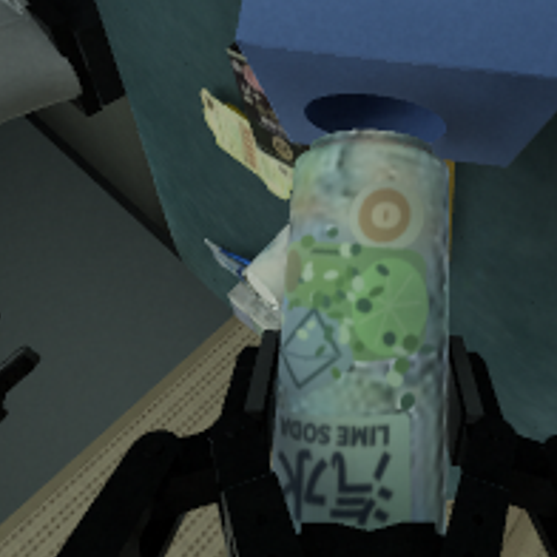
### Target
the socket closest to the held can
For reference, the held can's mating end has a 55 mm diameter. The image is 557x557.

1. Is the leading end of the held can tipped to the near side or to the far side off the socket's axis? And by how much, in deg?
far side, 2°

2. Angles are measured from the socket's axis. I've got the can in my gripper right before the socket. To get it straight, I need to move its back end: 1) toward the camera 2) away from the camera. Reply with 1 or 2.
2

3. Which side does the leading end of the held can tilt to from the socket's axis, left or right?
left

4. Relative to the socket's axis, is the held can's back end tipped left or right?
right

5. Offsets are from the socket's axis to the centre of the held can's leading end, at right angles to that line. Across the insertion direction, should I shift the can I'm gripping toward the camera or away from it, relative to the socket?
I should shift it away from the camera.

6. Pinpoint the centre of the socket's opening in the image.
(375, 122)

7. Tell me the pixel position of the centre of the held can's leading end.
(373, 150)

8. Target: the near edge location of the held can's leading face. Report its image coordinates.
(375, 127)

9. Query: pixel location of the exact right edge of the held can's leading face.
(434, 153)

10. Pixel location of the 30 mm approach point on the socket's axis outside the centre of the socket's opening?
(366, 196)

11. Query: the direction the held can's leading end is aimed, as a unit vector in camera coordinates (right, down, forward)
[0.03, -0.98, 0.21]

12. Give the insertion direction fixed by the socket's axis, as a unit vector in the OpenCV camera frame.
[0.11, -0.98, 0.17]

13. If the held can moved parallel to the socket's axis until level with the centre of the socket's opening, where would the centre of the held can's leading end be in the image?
(378, 107)

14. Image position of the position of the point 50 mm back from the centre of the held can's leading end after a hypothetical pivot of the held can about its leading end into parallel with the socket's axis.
(355, 290)
